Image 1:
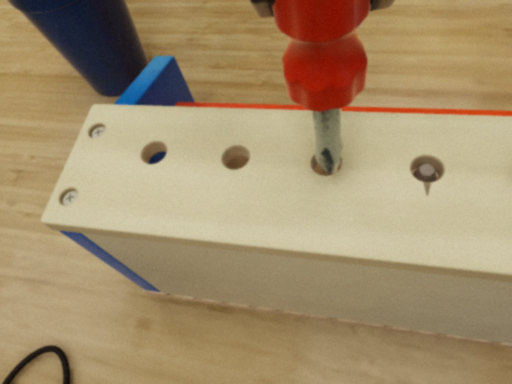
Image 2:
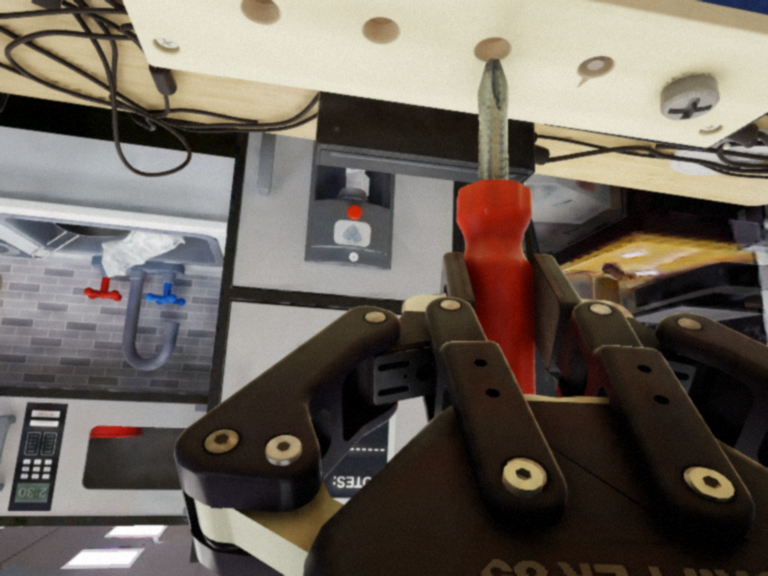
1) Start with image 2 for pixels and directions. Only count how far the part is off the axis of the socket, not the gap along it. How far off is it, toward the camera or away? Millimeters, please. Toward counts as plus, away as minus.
-4.7 mm

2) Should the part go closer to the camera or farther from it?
Closer
